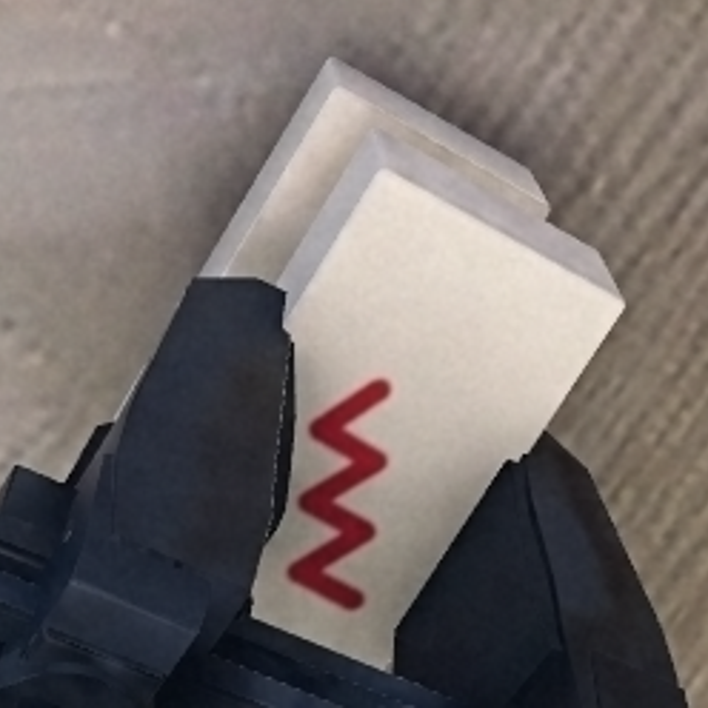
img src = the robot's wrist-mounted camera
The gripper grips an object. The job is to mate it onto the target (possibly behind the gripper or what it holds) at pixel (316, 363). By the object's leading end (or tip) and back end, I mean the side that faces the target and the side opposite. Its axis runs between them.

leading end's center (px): (347, 411)
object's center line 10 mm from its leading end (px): (352, 454)
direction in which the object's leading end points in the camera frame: [-0.17, -0.30, 0.94]
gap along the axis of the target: 13 mm
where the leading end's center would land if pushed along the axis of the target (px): (340, 365)

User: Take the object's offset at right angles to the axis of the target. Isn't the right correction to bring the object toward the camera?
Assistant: Yes

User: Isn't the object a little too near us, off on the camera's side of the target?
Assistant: No

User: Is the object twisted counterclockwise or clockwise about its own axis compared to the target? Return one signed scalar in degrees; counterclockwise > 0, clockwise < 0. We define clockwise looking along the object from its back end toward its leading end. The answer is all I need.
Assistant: 0
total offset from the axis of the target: 3 mm
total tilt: 1 deg
